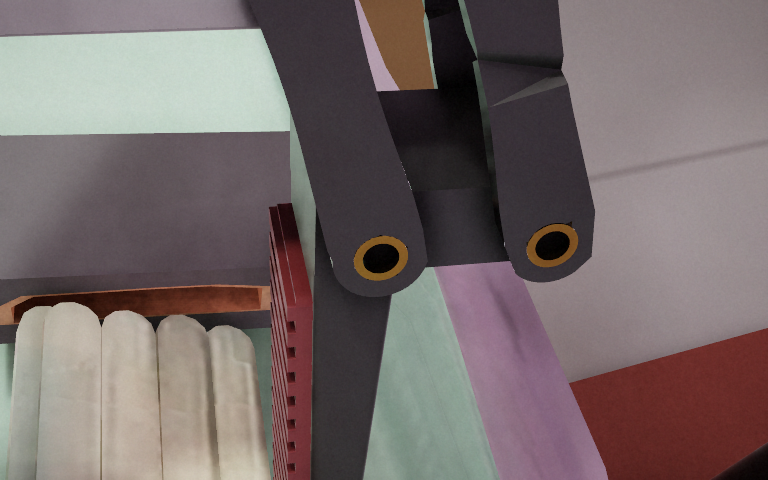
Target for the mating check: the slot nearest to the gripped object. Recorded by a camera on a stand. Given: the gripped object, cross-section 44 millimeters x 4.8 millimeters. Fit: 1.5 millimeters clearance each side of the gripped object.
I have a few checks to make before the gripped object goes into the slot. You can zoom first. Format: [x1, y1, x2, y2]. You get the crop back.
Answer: [0, 40, 440, 480]
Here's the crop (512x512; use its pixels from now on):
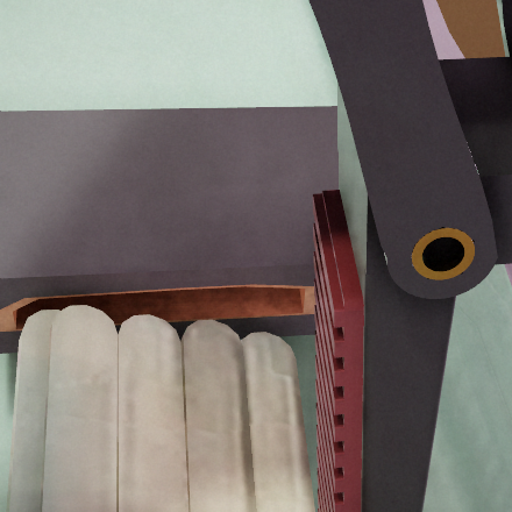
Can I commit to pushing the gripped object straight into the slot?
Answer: Not yet. Roll the gripped object 17° counterclockwise, as seen from its rear end. Then slide it straight in.
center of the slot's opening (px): (162,306)
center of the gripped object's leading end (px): (164,322)
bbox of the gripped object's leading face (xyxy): [37, 300, 281, 347]
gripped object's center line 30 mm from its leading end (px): (169,478)
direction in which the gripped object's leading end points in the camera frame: [-0.18, -0.71, 0.68]
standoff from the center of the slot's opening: 3 mm
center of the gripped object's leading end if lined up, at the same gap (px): (163,320)
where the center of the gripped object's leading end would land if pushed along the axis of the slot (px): (164,308)
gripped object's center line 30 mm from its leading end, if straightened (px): (171,479)
